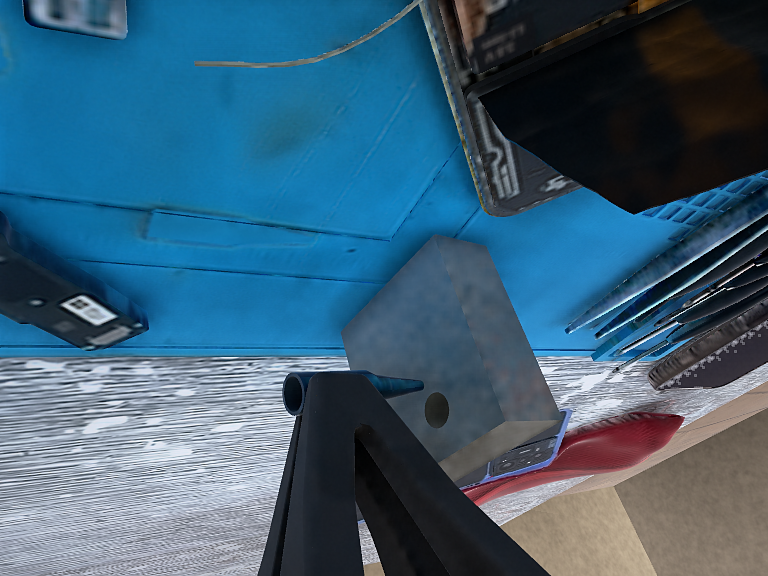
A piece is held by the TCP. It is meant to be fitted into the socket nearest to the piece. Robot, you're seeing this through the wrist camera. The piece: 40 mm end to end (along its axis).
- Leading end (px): [421, 385]
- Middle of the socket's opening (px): [436, 410]
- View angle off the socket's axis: 48°
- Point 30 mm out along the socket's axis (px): [340, 411]
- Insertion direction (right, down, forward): [0.80, 0.12, 0.59]
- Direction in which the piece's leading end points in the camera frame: [0.77, 0.06, 0.63]
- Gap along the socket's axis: 1.3 mm
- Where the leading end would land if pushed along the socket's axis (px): [425, 385]
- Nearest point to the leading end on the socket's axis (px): [432, 410]
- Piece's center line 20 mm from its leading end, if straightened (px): [360, 383]

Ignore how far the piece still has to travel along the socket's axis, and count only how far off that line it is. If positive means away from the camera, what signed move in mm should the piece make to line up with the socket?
-4.4 mm

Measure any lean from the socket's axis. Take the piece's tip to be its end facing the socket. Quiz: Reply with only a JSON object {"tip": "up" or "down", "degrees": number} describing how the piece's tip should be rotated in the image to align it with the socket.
{"tip": "down", "degrees": 4}

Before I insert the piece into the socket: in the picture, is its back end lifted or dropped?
Dropped

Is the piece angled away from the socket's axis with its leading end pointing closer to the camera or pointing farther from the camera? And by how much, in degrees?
2° farther

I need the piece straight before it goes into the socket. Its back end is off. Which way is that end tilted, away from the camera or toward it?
Toward the camera.
